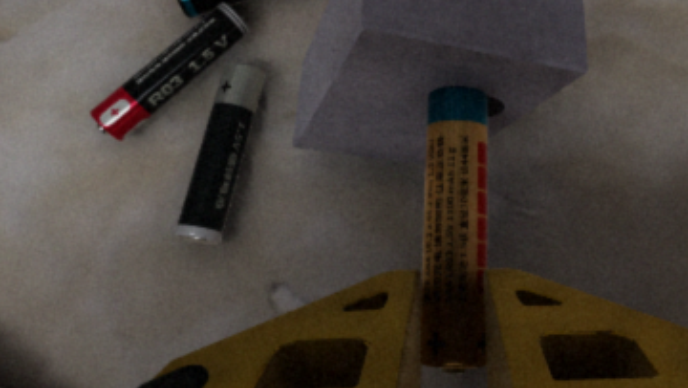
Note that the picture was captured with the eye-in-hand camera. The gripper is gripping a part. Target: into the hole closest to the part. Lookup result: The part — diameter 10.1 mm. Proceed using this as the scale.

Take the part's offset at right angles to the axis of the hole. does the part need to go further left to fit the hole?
no
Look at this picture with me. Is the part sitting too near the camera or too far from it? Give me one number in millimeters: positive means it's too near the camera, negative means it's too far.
+9.0 mm
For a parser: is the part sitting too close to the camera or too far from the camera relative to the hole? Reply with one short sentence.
It is too close to the camera.
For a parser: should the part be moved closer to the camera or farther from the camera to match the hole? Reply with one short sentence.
It should be moved farther from the camera.
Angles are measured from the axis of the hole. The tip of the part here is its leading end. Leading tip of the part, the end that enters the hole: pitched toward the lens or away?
Toward the lens
